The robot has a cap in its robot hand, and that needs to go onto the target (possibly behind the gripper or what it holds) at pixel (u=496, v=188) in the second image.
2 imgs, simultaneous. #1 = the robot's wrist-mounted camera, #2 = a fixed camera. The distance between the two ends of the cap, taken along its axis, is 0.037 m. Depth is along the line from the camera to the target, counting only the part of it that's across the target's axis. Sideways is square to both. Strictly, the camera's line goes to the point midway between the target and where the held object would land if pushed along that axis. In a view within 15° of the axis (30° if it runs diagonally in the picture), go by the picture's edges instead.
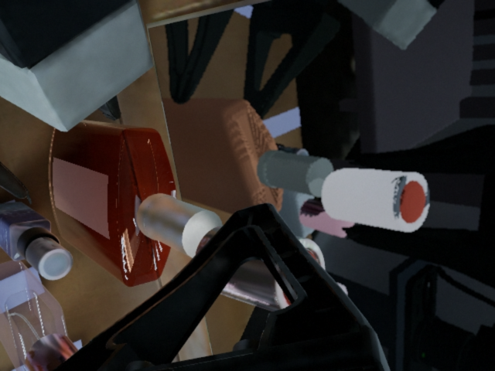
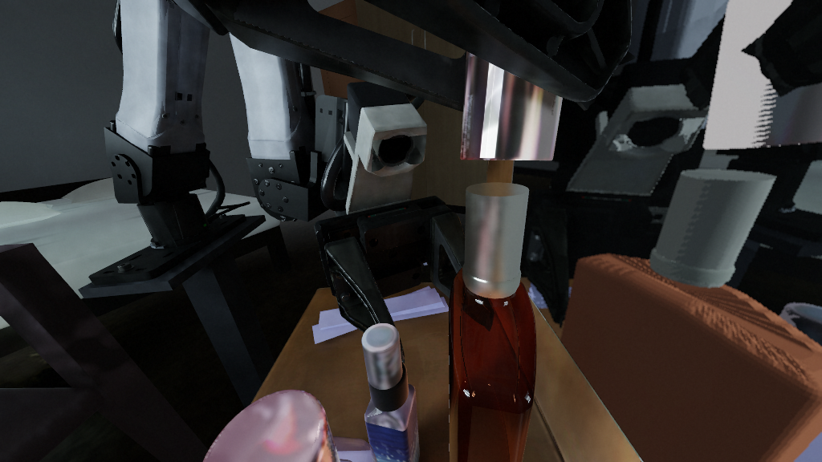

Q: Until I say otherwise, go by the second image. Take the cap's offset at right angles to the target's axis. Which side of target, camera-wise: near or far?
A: Near.
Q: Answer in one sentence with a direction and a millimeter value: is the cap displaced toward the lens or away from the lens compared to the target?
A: It is displaced 6 mm toward the lens.
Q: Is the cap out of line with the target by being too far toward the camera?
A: Yes
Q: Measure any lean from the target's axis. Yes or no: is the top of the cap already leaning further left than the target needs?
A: no
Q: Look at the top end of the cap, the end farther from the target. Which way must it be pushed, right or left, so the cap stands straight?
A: Left
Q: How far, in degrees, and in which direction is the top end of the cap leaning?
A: 2° to the right
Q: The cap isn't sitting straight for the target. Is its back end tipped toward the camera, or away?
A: Away
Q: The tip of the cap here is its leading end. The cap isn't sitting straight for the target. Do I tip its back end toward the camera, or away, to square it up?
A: Toward
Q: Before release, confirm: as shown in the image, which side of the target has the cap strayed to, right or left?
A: Right
